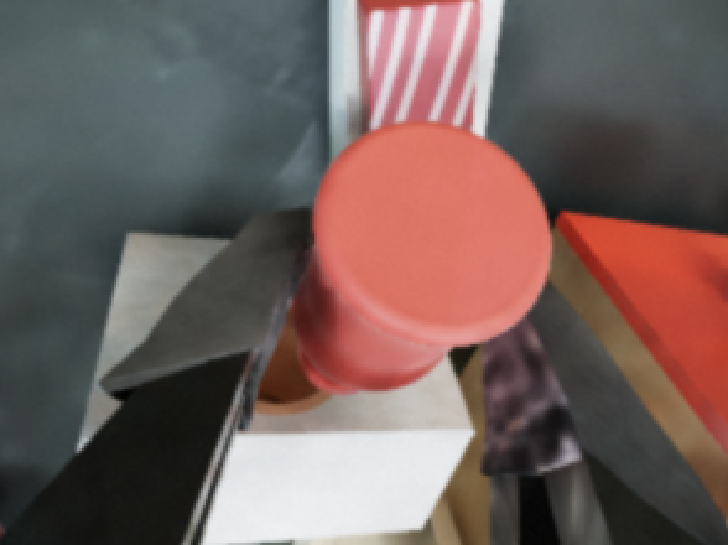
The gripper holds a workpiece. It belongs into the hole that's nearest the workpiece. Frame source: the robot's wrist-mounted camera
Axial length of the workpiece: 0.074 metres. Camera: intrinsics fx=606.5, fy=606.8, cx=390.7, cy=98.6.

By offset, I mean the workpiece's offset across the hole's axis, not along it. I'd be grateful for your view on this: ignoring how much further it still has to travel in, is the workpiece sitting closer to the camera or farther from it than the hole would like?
closer
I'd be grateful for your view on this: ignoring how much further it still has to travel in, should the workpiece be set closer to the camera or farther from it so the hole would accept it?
farther
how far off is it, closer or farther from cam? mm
closer, 6.3 mm
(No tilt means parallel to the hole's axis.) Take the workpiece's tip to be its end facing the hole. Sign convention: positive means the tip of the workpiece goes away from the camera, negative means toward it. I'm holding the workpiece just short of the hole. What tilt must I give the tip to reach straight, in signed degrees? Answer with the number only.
-27.9
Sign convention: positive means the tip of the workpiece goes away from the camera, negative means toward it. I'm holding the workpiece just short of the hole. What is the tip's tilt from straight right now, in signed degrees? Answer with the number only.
27.9
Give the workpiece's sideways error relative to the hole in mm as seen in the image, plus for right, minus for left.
+14.4 mm
